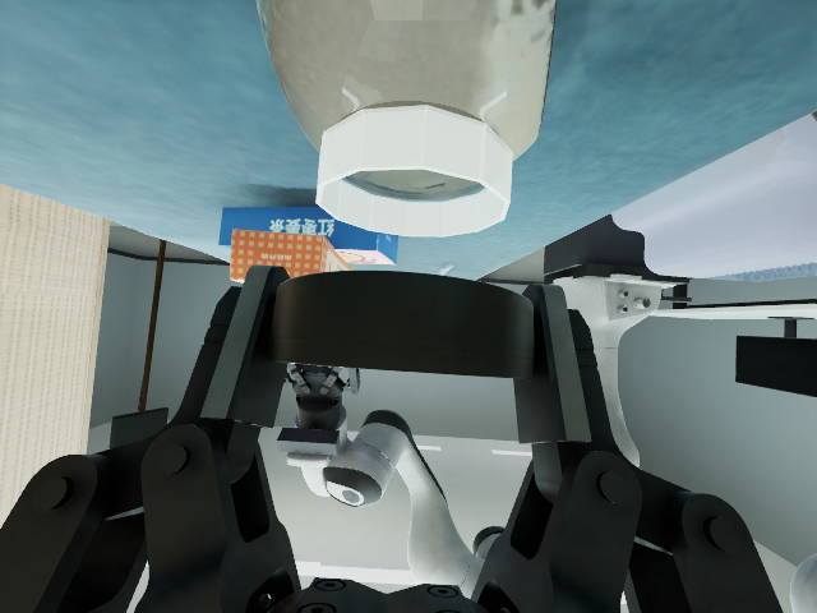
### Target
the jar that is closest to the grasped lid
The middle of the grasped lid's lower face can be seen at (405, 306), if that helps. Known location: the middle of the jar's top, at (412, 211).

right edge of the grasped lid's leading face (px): (523, 314)
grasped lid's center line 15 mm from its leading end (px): (401, 362)
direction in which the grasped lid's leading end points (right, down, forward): [0.07, -0.98, 0.19]
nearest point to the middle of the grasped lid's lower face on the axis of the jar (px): (405, 307)
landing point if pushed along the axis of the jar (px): (412, 198)
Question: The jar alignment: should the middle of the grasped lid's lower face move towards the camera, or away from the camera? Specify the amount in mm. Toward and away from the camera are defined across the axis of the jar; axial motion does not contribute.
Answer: away, 10.5 mm
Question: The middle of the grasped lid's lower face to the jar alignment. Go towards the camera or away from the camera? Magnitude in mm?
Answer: away, 10.5 mm
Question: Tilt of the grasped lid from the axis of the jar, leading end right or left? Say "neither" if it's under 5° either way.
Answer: neither
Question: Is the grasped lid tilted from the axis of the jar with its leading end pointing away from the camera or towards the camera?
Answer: away
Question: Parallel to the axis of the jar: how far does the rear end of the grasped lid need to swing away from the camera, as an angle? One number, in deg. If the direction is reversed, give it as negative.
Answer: 8
